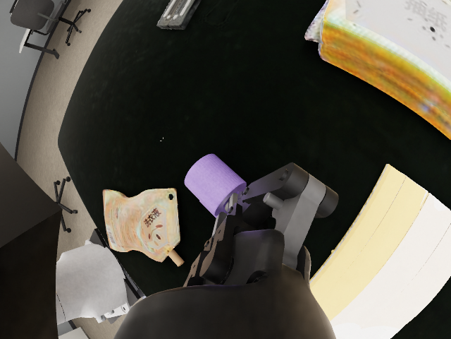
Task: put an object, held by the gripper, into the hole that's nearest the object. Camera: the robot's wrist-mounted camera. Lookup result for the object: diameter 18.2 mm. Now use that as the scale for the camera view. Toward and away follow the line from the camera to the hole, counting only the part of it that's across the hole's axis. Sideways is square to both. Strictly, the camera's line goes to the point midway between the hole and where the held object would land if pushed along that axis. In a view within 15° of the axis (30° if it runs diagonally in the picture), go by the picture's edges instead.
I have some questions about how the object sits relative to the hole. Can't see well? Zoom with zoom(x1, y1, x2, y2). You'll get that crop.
zoom(190, 160, 290, 260)
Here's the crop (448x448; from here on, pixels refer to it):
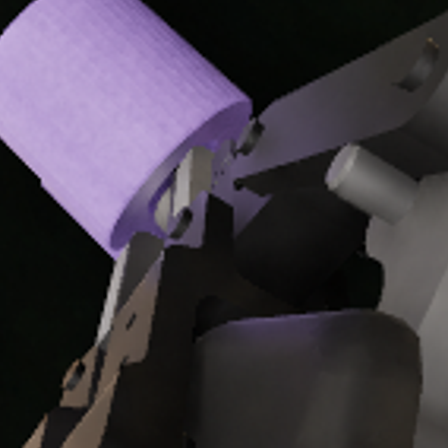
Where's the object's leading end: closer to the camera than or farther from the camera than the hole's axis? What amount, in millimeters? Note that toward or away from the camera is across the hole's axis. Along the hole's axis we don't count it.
Can't tell exactly from this view: probably between 4.0 mm closer and 8.0 mm farther. I'd look again from closer, or from another side.
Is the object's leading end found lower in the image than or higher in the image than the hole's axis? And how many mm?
lower, 2.7 mm
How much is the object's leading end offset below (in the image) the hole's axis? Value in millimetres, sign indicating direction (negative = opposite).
2.7
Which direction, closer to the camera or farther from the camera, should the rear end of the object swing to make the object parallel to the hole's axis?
farther
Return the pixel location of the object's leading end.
(182, 195)
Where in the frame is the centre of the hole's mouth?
(182, 177)
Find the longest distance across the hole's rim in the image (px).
98 px
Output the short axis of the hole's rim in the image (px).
22 px
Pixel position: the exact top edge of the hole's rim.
(216, 141)
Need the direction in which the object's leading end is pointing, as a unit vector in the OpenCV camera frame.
[-0.62, -0.56, 0.55]
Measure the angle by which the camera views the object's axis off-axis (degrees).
64 degrees
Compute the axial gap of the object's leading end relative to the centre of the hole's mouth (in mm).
3.1 mm
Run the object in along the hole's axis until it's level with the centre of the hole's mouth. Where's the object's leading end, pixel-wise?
(171, 185)
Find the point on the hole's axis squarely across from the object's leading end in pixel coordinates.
(193, 187)
